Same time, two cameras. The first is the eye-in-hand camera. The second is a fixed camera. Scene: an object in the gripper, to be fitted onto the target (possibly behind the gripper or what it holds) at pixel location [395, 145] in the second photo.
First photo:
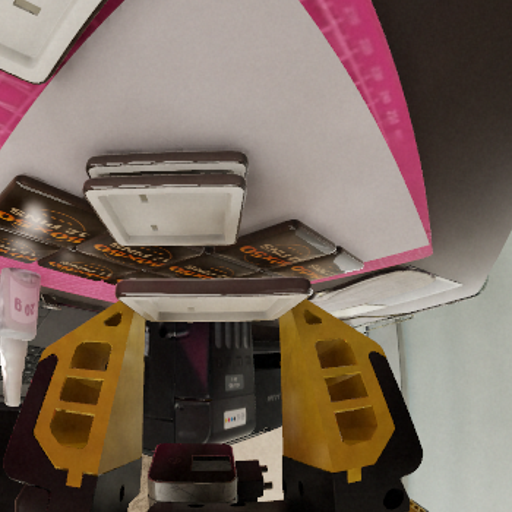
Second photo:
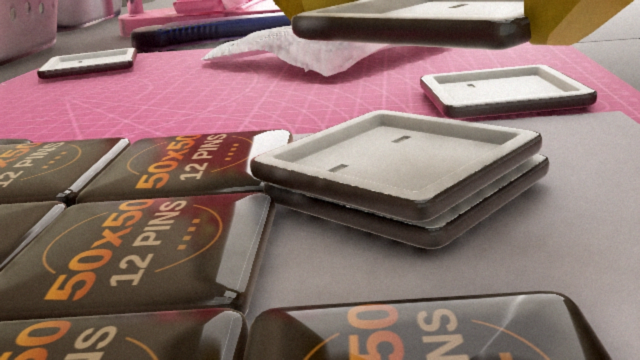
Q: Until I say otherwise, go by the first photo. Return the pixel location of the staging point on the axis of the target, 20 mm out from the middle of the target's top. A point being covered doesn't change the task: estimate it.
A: [168, 277]

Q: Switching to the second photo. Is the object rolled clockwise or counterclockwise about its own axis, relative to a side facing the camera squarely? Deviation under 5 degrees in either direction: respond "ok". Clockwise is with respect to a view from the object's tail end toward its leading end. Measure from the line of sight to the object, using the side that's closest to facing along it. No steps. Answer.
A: clockwise

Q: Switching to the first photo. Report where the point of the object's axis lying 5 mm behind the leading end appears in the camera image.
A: [213, 308]

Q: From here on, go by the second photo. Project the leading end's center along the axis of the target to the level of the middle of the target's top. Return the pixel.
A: [459, 149]

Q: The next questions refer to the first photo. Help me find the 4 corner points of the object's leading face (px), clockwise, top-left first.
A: [120, 273], [305, 270], [273, 303], [151, 305]

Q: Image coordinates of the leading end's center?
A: [212, 292]

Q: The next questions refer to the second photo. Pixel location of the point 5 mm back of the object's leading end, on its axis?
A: [457, 5]

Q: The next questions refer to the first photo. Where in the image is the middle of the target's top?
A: [170, 222]

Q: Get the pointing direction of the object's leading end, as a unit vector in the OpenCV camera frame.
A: [0.00, -0.91, 0.41]

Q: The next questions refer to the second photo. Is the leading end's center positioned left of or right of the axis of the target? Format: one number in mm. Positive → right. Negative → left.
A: 14

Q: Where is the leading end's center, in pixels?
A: [457, 30]

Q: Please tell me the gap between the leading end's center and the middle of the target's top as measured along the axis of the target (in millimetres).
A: 26

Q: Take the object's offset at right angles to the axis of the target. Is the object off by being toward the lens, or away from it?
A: Toward the lens, 5 mm.

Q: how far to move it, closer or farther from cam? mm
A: farther, 5 mm

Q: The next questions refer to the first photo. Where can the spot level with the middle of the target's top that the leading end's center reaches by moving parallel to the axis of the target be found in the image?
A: [211, 217]

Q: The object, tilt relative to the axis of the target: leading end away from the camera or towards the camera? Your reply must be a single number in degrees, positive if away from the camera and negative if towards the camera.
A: -0.2

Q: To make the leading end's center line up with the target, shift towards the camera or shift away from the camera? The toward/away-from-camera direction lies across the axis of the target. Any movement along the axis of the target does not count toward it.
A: away

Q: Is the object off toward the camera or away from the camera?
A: toward the camera
